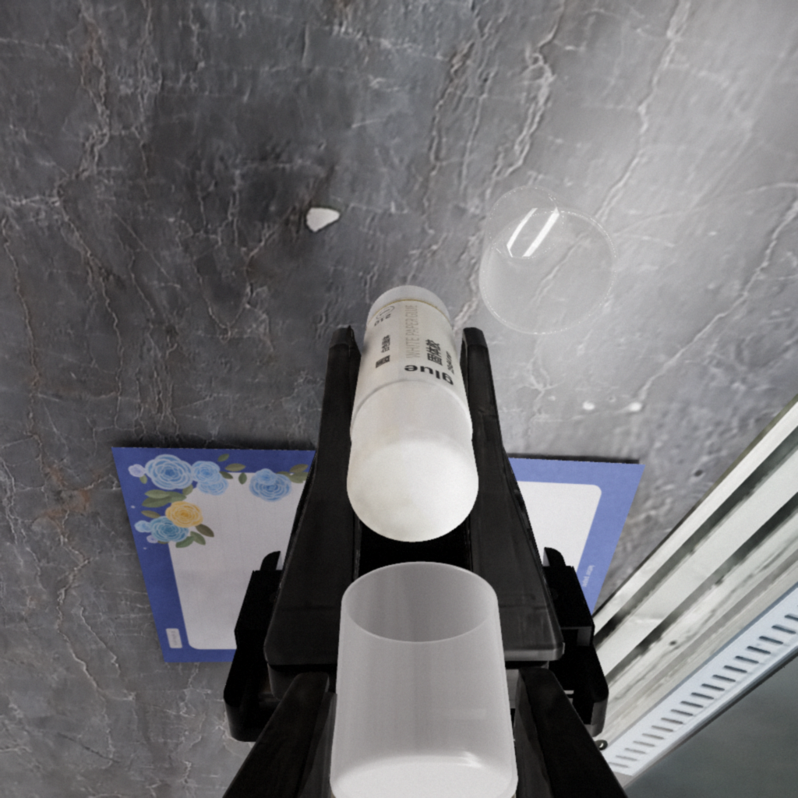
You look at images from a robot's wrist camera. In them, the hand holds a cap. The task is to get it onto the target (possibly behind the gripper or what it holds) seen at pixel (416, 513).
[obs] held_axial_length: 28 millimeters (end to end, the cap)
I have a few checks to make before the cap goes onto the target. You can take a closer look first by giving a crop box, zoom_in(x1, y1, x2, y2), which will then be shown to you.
zoom_in(180, 328, 650, 798)
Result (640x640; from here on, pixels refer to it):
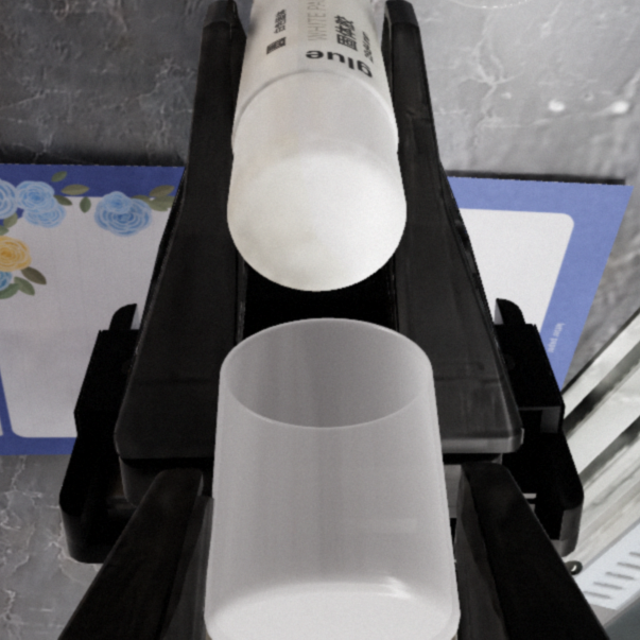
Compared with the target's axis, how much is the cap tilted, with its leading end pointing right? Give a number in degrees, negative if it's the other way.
1
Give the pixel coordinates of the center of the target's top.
(321, 252)
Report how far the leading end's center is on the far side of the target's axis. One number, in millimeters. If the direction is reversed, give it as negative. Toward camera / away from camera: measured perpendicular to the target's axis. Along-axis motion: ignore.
8
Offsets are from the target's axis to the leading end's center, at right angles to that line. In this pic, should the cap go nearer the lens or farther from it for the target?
Nearer
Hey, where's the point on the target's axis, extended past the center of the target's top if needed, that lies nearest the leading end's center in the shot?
(324, 333)
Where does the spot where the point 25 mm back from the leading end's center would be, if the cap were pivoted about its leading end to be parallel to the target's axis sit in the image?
(333, 590)
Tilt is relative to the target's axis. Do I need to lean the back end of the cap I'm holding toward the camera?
Yes.
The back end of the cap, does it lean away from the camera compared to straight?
Yes
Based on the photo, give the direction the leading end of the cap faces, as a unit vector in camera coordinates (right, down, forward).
[0.00, -0.67, 0.74]
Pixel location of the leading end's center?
(325, 377)
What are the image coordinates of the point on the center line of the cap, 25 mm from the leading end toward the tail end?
(331, 603)
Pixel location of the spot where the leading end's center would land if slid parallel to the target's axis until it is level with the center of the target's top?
(322, 296)
